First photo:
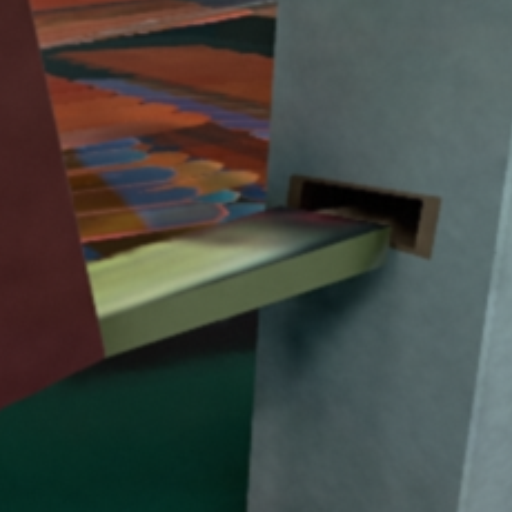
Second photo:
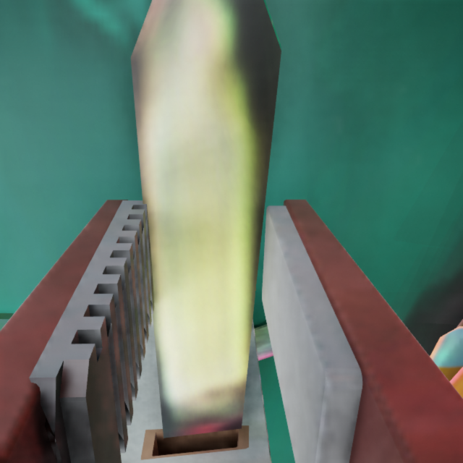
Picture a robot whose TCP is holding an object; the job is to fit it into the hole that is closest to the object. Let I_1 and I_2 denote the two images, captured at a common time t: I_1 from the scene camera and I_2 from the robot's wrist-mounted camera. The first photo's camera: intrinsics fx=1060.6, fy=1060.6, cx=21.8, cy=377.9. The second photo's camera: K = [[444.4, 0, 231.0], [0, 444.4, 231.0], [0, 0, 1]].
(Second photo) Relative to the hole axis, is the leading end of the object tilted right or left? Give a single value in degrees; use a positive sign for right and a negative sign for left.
0
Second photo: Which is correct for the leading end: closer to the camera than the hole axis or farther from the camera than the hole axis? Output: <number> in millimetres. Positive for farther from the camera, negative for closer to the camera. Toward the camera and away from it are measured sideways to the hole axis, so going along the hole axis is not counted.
2.6
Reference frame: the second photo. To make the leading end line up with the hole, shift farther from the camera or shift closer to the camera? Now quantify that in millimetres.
2.6 mm closer
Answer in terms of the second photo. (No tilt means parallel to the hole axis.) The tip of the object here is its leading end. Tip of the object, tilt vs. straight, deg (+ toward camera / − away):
7°
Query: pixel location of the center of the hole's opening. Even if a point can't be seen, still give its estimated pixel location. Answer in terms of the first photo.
x=355, y=207
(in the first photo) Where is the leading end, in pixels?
x=334, y=228
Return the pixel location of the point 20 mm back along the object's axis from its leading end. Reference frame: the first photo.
x=191, y=272
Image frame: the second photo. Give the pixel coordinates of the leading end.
x=203, y=427
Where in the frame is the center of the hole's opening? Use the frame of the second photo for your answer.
x=196, y=442
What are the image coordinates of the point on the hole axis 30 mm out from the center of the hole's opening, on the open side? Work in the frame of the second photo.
x=194, y=363
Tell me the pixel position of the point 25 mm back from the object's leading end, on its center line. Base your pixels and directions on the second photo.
x=203, y=350
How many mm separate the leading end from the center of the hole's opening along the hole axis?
1.5 mm
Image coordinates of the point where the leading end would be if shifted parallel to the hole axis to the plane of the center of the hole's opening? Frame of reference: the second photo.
x=203, y=430
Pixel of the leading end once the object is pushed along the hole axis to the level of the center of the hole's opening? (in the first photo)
x=344, y=227
